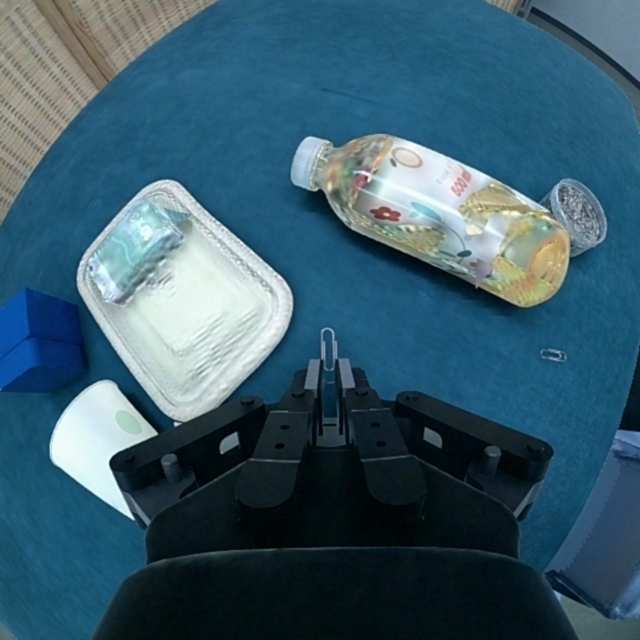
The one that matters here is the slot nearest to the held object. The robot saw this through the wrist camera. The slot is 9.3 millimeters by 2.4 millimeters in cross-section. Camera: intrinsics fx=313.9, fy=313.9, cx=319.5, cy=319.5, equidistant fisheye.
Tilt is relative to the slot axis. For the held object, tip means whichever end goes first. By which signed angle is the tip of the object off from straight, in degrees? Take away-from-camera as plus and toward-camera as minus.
-12°

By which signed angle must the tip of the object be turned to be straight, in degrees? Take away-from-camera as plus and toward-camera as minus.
+12°

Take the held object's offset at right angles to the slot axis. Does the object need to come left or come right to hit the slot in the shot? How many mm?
Left, 1.6 mm

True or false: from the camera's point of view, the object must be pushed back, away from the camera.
False

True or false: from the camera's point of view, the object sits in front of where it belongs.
False
